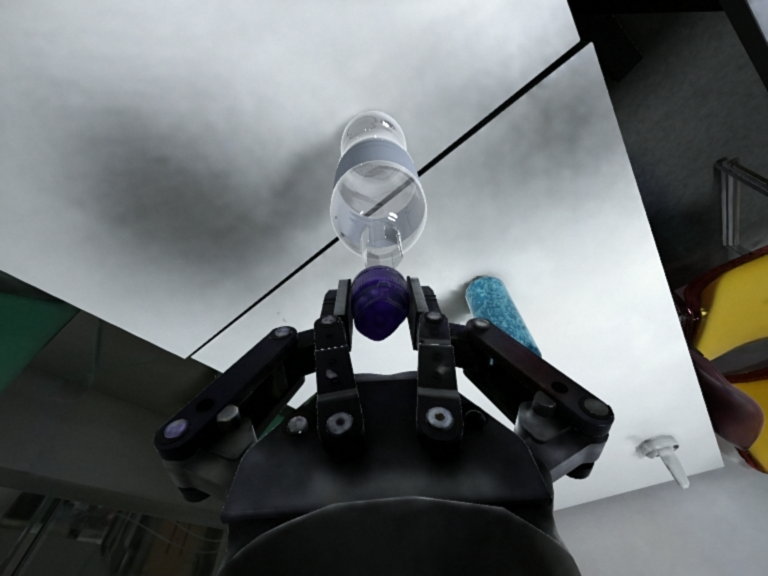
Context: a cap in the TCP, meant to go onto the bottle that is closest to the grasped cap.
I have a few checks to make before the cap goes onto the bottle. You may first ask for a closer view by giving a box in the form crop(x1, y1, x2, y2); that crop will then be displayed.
crop(310, 190, 480, 360)
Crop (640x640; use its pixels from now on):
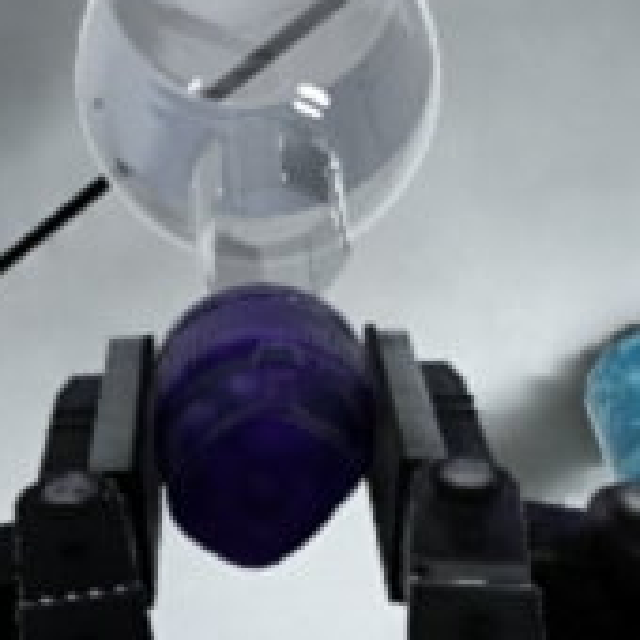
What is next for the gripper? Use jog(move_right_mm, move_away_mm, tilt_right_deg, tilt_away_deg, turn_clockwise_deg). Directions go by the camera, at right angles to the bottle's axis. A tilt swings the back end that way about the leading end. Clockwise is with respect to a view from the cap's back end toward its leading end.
jog(2.8, -3.1, 0, 11, 0)
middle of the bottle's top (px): x=269, y=248
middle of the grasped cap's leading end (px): x=261, y=382
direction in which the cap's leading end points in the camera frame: [-0.04, -0.48, 0.88]
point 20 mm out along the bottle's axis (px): x=275, y=323
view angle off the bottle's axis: 34.3°
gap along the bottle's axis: 29.9 mm
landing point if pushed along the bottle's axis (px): x=254, y=265
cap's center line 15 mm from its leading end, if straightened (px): x=265, y=453
